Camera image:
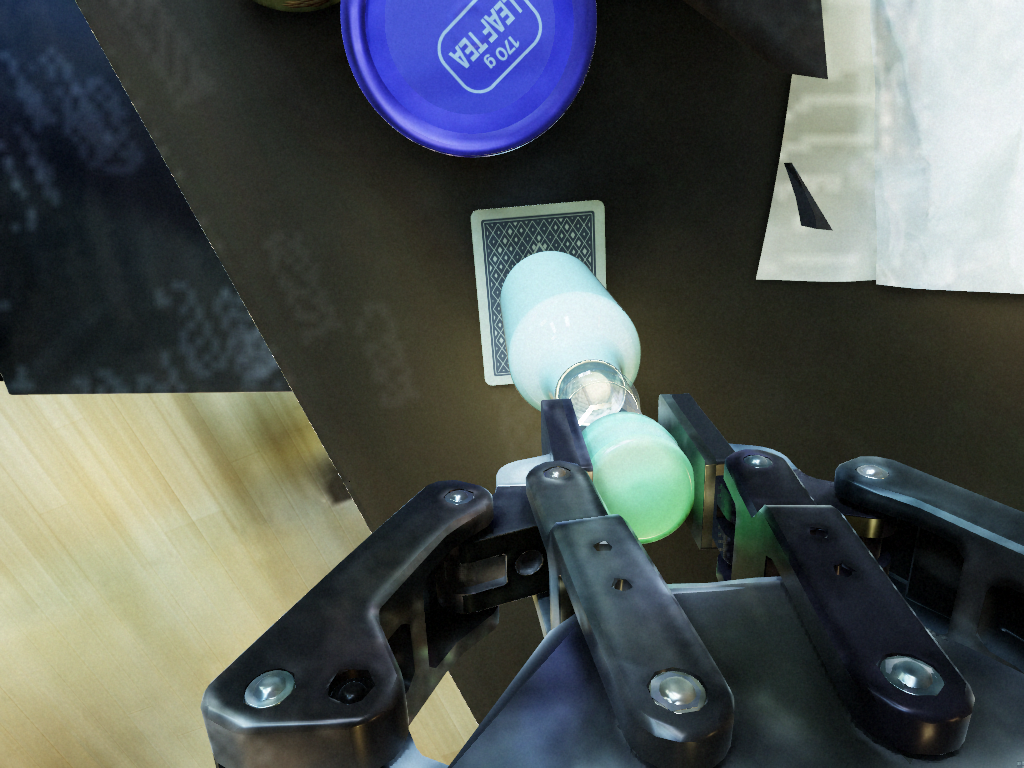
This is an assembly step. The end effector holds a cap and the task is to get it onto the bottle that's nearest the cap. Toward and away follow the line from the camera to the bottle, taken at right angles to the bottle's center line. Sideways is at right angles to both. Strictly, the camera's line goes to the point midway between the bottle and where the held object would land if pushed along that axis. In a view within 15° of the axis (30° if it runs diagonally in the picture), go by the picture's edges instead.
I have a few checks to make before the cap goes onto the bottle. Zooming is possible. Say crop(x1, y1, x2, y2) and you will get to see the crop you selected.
crop(450, 340, 690, 580)
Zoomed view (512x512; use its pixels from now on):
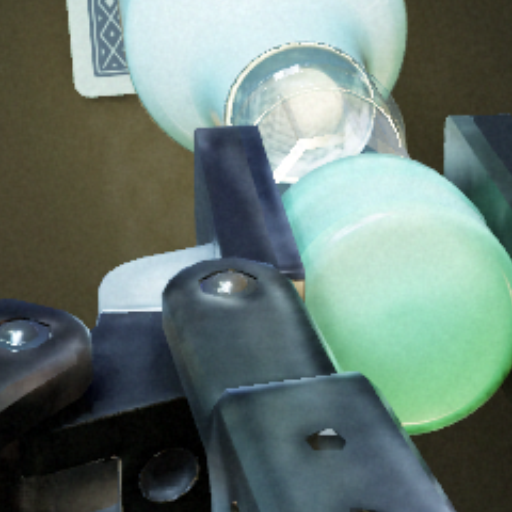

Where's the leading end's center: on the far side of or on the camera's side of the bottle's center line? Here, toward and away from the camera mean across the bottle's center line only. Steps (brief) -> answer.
Leading end at (368, 262), bottle at (340, 204)
Gap along the axis ≈ 19.5 mm
Pushed straight on, it lands at (336, 191)
Its miss has a component of 13.4 px towards the camera
Scale that way ≈ 7.17 px/mm
Offset = 13.4 / 7.17 = 1.9 mm
=> Camera's side

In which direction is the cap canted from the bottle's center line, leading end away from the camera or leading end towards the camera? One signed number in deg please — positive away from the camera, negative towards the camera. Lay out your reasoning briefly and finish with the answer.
If it were straight, the cap would be seen about 30° from end-on
It's seen about 20° from end-on
Its rear end leans 30 - 20 = 10° towards the camera, so its leading end points away from the camera
=> +10
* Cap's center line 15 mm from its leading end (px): (395, 306)
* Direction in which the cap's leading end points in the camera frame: [-0.02, -0.19, 0.98]
